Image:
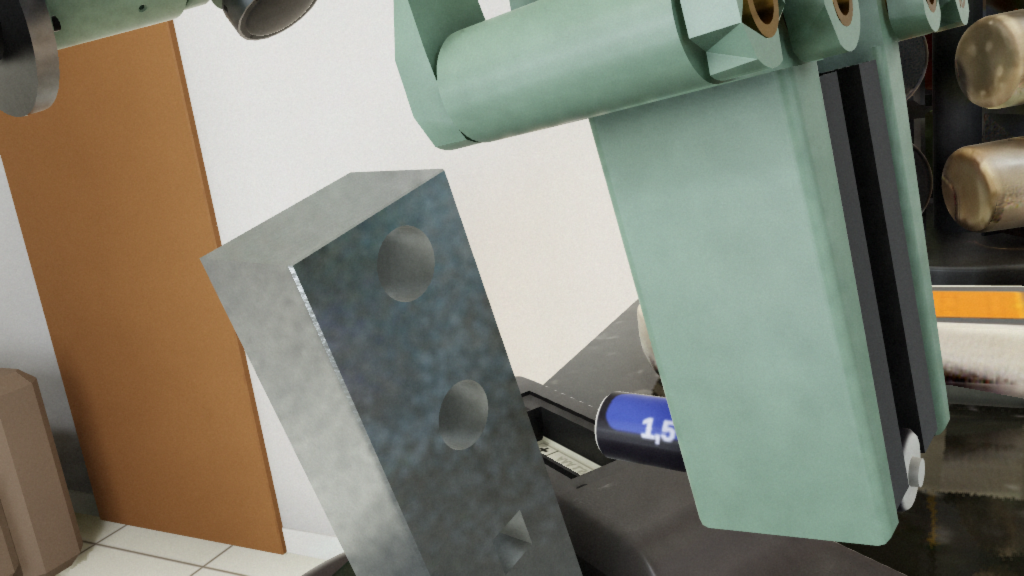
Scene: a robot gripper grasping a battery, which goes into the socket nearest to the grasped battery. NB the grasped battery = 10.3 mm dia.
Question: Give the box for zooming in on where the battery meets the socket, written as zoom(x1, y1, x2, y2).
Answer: zoom(320, 166, 730, 576)
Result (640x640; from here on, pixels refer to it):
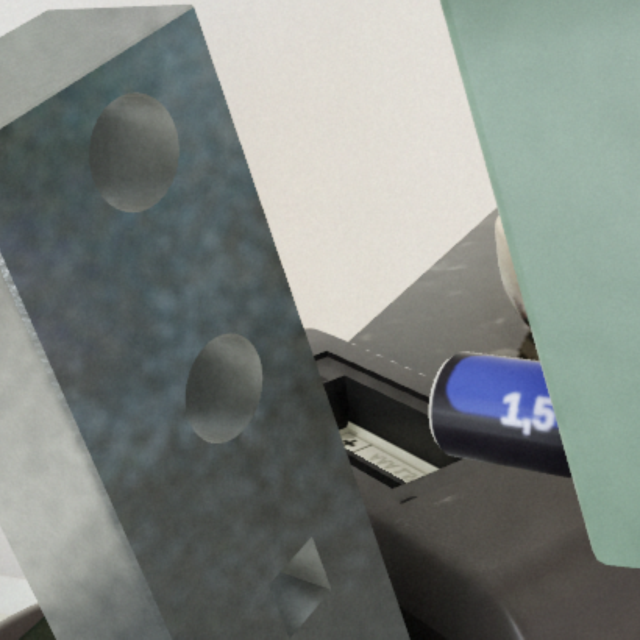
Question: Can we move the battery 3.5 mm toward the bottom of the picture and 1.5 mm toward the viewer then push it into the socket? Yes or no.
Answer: No. Tilt the battery's rear end 2 degrees toward the bottom of the picture and 3 degrees toward the viewer, pivoting on its leading end. Then make that move, and guide it straight in.
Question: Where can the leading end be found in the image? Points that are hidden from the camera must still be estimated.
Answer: (451, 402)
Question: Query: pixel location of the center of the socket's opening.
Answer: (225, 388)
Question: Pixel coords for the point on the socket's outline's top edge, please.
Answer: (237, 334)
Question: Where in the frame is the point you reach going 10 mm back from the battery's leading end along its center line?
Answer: (542, 416)
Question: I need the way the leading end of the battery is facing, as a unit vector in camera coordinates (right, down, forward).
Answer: [-0.79, -0.04, 0.61]
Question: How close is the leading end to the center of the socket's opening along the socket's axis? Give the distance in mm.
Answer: 28.8 mm
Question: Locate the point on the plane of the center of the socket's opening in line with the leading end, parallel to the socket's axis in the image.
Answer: (240, 359)
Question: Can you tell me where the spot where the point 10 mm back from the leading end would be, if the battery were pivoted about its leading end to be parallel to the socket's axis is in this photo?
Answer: (539, 420)
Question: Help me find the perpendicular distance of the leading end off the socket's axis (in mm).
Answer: 3.8
